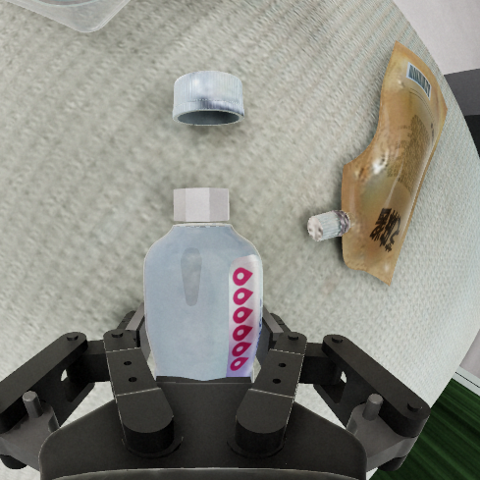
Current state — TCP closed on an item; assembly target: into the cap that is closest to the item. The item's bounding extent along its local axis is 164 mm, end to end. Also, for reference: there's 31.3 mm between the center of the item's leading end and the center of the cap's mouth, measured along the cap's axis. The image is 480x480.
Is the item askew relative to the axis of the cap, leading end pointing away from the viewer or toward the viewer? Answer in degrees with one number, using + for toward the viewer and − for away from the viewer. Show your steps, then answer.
Leading end at [201, 189]
50 mm back along its center line: [202, 296]
If it were straight, that would be at [202, 294]
The difference has a component of 2.3 px toward the viewer
At about 0.8 px/mm, that's 2.3 / 0.8 = 2.9 mm
Its rear end leans asin(2.9 / 50) = 3° that way, so its leading end points away from the viewer
Answer: -3
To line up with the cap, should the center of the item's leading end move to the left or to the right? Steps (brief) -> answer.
Leading end at [201, 189], cap at [208, 118]
Gap along the axis ≈ 31.3 mm
Pushed straight in, it lands at [201, 120]
Its miss has a component of 6.8 px to the left
Scale that way ≈ 2.3 px/mm
Offset = 6.8 / 2.3 = 3.0 mm
Answer: Right
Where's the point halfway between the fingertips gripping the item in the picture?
[202, 322]
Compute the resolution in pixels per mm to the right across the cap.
2.3
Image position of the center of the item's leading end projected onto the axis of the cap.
[208, 189]
